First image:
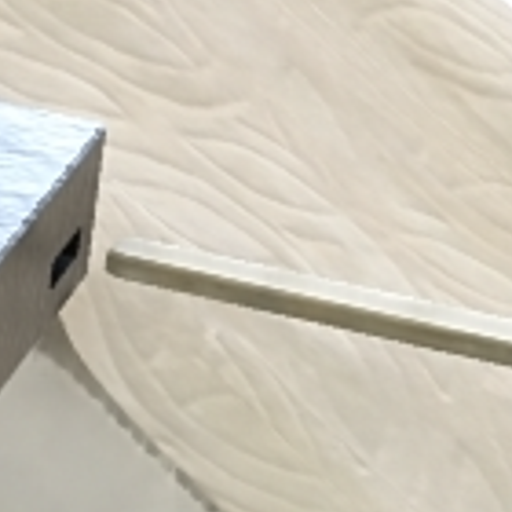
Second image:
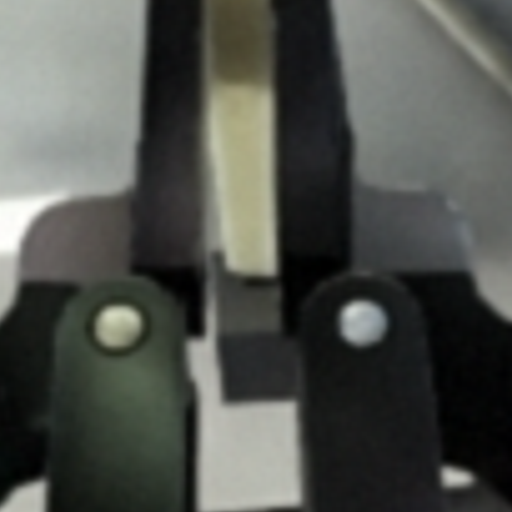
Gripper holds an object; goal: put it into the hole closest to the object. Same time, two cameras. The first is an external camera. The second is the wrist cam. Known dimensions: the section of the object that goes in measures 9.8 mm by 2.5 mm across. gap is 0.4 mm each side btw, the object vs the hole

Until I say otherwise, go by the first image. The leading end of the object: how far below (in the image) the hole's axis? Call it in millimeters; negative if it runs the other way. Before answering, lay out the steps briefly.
Leading end at (110, 254), hole at (65, 258)
Gap along the axis ≈ 3.6 mm
Pushed straight in, it lands at (75, 246)
Its miss has a component of 13.8 px up in the image
Scale that way ≈ 10.35 px/mm
Offset = 13.8 / 10.35 = 1.3 mm
Answer: -1.3
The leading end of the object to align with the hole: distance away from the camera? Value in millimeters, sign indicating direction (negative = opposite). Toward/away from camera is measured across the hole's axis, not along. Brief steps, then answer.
The first image: leading end at (110, 254), hole at (65, 258)
The second image: leading end at (253, 269), hole at (274, 277)
Let g be the gap along the axis, d the offset away from the first image's camera, and s the offset downward in the first image
s ≈ -1.3 mm
In the first image it looks 4.2 mm out along the axis: 0.98 g + 0.21 d = 4.2
In the second image it looks -3.5 mm across the axis (right is positive): -0.94 d + 0.35 s = -3.5
Solving: g = 3.6 mm, d = 3.2 mm
Answer: -3.2
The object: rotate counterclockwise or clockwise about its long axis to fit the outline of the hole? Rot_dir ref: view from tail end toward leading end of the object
Counterclockwise
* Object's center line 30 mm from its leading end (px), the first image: (410, 320)
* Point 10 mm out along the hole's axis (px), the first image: (165, 280)
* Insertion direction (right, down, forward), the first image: [-0.96, -0.21, 0.17]
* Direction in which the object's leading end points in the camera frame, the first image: [-0.96, -0.21, 0.17]
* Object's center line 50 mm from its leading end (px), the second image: (248, 109)
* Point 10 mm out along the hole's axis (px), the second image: (274, 252)
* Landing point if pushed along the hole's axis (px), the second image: (254, 278)
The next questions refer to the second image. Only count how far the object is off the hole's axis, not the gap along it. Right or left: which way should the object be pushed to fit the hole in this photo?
It should be pushed to the right.
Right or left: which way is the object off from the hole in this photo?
It's off to the left.
